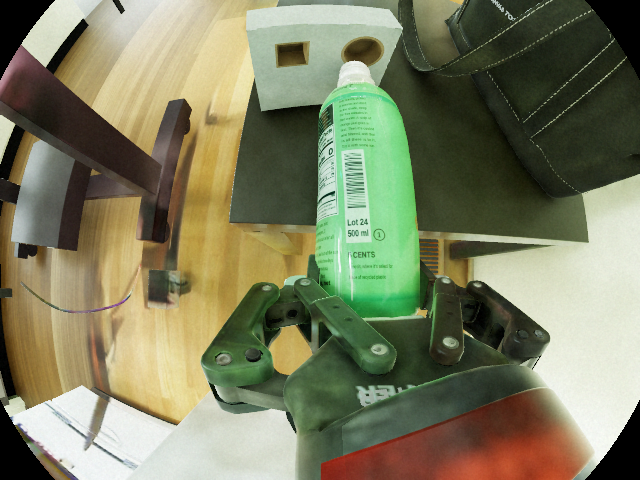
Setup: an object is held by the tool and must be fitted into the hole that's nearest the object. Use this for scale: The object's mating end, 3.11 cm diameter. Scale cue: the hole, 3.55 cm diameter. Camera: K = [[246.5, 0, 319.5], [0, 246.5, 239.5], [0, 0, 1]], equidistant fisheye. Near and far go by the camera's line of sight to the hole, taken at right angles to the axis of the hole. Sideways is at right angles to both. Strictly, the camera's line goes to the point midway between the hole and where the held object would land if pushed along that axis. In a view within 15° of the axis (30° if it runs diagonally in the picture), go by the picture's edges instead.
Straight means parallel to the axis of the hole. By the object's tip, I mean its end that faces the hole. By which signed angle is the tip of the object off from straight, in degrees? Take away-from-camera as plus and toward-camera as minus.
+6°
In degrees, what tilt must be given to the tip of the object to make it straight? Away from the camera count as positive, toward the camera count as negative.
-6°
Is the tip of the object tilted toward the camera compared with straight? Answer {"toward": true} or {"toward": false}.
{"toward": false}
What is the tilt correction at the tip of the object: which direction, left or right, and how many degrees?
Left, 9°
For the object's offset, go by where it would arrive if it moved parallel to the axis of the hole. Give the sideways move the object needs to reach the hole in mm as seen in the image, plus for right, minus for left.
+14 mm
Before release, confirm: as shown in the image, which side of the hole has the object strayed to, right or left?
Left
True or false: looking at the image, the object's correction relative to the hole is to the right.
True
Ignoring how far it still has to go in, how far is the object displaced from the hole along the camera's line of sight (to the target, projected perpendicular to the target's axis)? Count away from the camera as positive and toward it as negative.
+8 mm
